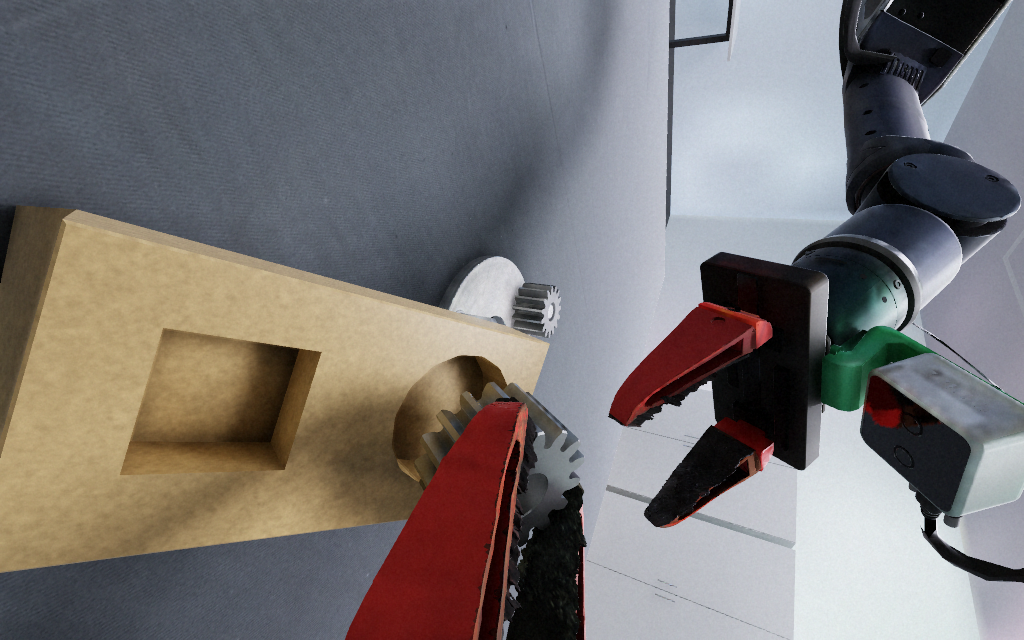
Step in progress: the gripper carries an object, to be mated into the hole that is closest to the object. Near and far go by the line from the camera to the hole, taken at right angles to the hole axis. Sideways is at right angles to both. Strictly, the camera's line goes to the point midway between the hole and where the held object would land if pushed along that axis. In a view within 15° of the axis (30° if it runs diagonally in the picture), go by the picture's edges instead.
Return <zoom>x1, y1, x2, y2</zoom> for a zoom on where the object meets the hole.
<zoom>350, 260, 600, 510</zoom>
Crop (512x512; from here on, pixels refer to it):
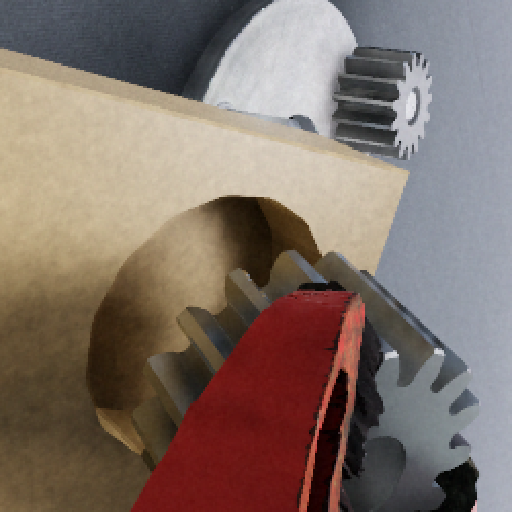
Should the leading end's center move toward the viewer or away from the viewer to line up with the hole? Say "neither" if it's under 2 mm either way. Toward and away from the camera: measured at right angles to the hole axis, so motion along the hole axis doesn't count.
toward
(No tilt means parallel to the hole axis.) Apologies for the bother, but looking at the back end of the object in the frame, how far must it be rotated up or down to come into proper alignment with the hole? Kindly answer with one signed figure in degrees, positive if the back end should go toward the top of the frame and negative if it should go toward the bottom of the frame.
+11°
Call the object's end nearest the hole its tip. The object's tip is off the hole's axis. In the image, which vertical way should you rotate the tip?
Down
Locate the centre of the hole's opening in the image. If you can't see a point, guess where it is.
(217, 327)
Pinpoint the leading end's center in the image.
(264, 368)
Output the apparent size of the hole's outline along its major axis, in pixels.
289 px
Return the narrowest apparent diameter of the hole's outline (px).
204 px
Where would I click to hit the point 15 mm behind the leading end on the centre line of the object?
(317, 435)
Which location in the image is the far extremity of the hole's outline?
(290, 384)
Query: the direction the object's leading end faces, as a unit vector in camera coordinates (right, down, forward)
[-0.54, -0.42, 0.73]
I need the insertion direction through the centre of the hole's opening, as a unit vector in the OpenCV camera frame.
[-0.64, -0.25, 0.73]
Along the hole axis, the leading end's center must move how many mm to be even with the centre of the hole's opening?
9.3 mm
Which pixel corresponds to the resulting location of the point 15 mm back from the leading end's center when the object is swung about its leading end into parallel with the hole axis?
(327, 417)
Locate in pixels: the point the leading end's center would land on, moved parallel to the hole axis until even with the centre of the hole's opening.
(230, 342)
